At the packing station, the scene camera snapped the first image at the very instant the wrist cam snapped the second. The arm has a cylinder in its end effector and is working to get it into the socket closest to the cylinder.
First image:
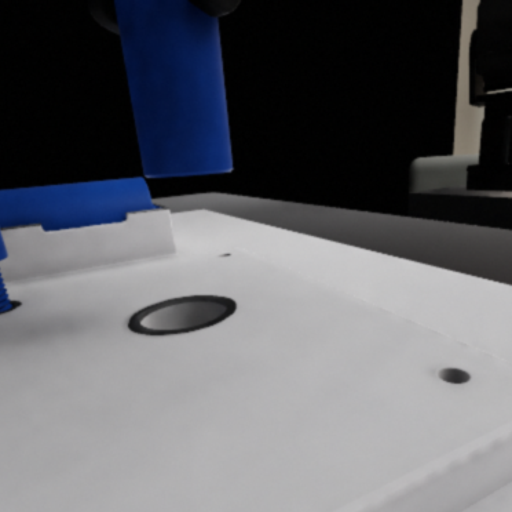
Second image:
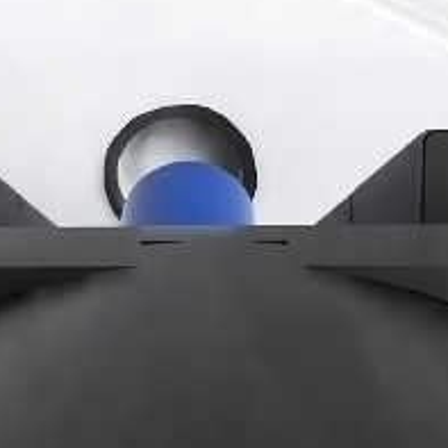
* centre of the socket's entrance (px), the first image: (183, 312)
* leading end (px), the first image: (189, 174)
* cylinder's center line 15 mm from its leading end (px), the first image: (177, 84)
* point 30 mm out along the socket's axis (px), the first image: (156, 152)
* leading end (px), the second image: (188, 221)
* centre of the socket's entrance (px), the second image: (179, 176)
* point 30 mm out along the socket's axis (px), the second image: (173, 275)
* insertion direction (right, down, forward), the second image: [0.10, -0.45, 0.89]
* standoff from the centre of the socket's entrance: 26 mm
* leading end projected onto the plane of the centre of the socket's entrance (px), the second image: (192, 140)
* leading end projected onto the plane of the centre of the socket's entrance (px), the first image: (209, 305)
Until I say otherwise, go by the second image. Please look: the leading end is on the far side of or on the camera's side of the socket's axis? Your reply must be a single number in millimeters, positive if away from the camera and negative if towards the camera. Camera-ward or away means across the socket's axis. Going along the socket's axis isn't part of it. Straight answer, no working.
-5
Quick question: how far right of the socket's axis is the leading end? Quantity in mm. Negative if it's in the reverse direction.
1
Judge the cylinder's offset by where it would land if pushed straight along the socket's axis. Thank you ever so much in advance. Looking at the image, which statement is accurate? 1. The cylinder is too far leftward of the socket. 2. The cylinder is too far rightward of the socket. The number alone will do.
2
